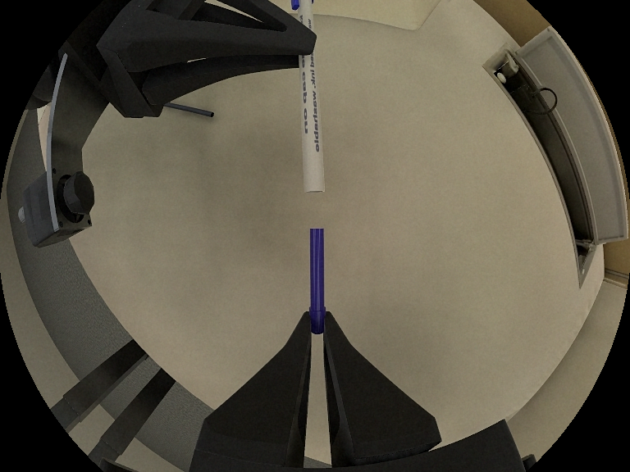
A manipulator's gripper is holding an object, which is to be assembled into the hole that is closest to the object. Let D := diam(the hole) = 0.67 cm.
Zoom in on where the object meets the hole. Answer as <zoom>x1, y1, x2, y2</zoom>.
<zoom>260, 160, 420, 320</zoom>
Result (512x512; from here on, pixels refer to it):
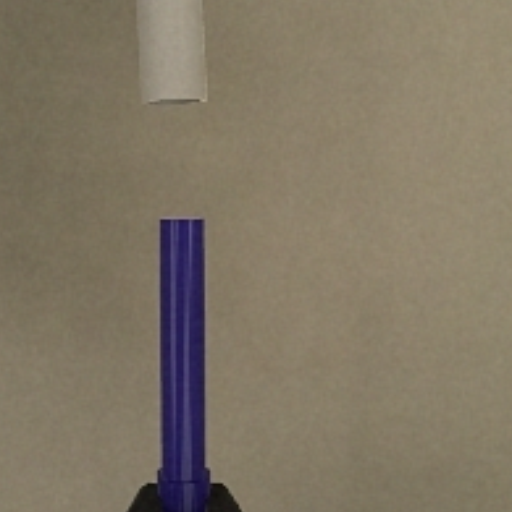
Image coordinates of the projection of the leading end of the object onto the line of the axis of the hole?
(180, 222)
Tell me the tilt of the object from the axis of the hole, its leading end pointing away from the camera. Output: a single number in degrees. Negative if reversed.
1
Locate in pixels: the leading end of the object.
(181, 218)
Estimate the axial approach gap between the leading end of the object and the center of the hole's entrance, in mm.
15.1 mm
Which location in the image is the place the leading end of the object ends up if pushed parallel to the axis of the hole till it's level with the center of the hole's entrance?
(176, 105)
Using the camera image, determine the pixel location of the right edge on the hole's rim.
(201, 100)
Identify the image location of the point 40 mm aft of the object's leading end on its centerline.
(183, 494)
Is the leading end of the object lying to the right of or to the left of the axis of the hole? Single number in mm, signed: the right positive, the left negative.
0.2
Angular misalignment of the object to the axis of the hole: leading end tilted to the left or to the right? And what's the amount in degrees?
right, 2 degrees
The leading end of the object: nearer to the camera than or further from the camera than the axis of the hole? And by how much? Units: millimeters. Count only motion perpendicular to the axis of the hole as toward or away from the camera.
Hard to tell from this view: somewhere between 5.0 mm nearer and 10.0 mm further. A closer look or another angle would help.
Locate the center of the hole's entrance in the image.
(174, 101)
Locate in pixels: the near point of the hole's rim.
(174, 99)
